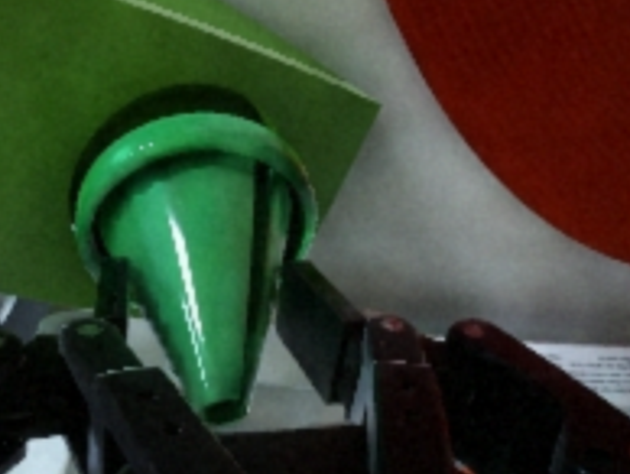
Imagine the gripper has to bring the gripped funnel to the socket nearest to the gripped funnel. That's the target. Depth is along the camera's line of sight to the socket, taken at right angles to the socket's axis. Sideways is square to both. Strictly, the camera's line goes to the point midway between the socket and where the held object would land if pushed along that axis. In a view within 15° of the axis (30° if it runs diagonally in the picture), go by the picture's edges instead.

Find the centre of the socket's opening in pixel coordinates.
x=182, y=193
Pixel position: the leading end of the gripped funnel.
x=194, y=213
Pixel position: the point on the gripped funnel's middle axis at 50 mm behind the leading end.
x=214, y=347
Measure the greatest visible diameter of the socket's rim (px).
228 px
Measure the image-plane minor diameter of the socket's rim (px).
190 px
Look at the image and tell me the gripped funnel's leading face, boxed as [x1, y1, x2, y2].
[77, 112, 309, 294]
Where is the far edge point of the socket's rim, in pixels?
x=230, y=264
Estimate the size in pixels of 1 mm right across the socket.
3.2
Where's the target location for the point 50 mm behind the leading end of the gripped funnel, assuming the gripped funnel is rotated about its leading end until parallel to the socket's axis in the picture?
x=263, y=317
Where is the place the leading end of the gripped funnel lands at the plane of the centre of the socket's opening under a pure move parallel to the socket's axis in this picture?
x=183, y=197
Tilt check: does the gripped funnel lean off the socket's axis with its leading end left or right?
Right
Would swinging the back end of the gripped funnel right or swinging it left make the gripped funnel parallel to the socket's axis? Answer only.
Right
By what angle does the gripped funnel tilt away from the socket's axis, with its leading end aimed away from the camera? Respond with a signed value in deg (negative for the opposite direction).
-1.7
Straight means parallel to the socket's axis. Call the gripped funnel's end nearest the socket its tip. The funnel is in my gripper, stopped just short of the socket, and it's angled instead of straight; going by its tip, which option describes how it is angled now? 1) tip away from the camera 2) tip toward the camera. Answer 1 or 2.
2
